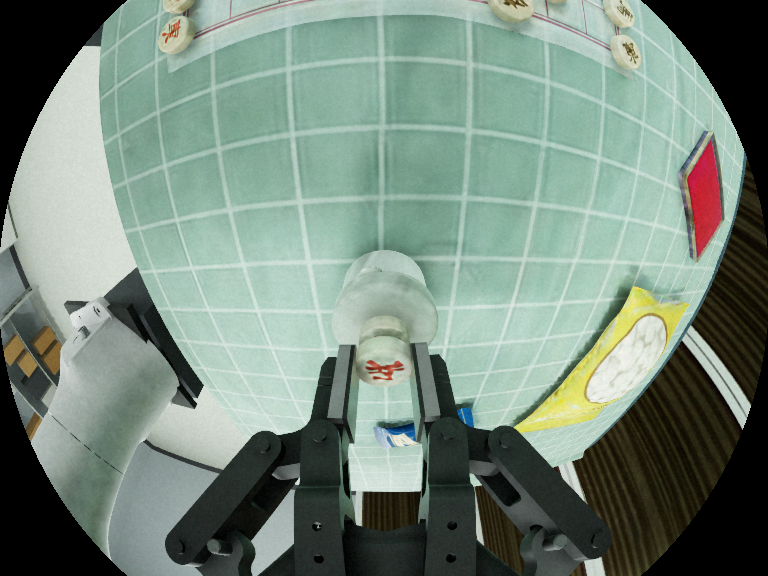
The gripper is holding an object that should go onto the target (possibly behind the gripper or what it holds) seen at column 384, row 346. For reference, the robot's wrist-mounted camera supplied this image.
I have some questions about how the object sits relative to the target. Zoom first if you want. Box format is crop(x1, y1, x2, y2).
crop(330, 290, 430, 390)
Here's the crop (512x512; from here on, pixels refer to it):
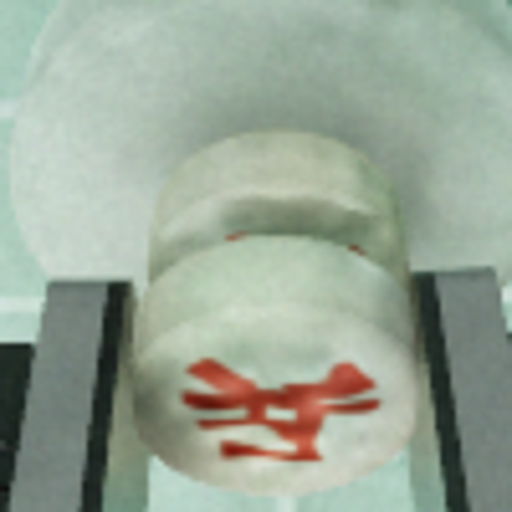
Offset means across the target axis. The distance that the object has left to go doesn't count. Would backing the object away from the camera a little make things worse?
No
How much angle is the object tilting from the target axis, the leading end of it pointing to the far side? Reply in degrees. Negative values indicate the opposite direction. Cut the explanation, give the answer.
-1.2
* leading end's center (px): [274, 328]
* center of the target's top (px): [278, 291]
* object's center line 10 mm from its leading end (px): [275, 418]
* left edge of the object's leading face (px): [131, 329]
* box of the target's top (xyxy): [150, 194, 410, 375]
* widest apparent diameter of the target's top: 260 px
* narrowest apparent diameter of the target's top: 181 px
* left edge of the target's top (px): [146, 292]
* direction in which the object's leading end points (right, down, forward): [-0.01, -0.56, 0.83]
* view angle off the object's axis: 48.4°
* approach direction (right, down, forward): [-0.01, -0.54, 0.84]
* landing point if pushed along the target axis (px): [273, 257]
